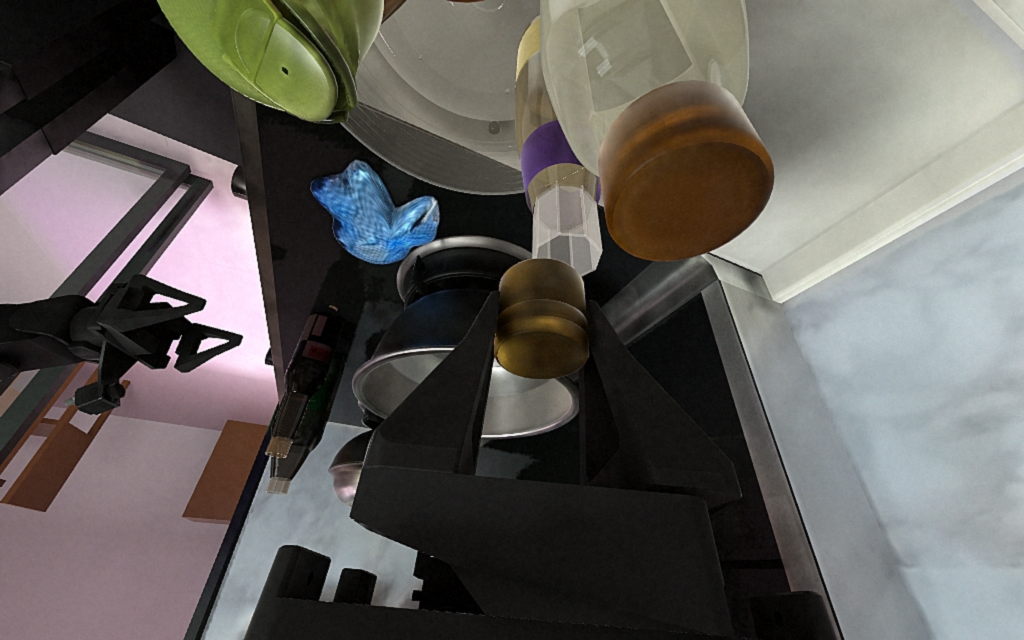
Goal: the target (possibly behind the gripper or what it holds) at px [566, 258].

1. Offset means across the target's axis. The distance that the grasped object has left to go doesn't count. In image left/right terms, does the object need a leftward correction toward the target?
No
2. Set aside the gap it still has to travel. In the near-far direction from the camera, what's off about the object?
It's too far from the camera.
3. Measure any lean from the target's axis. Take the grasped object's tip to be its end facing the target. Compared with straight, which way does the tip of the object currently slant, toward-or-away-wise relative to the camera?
Away from the camera
